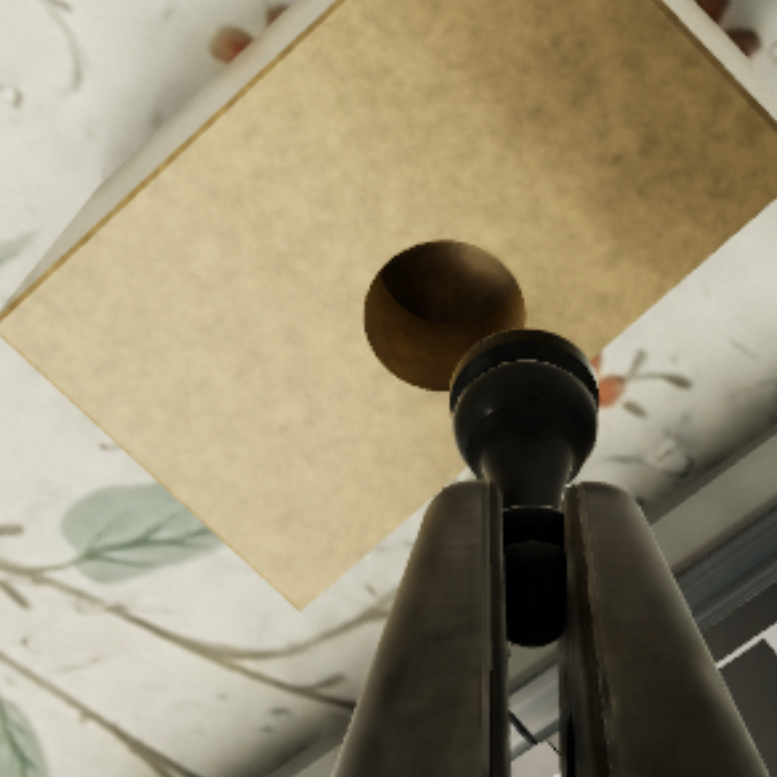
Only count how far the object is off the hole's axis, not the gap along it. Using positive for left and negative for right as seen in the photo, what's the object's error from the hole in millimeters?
-7.4 mm
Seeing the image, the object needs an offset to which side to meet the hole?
The left
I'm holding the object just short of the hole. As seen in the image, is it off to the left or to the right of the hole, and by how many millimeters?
To the right, 7.4 mm
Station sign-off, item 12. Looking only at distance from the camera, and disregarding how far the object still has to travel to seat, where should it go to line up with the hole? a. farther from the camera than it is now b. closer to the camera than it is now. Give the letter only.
a
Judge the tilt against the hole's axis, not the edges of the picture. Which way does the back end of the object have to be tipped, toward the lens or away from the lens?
Toward the lens
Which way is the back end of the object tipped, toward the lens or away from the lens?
Away from the lens
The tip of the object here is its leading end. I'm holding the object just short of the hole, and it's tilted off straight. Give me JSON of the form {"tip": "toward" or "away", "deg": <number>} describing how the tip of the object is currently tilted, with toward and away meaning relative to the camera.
{"tip": "toward", "deg": 10}
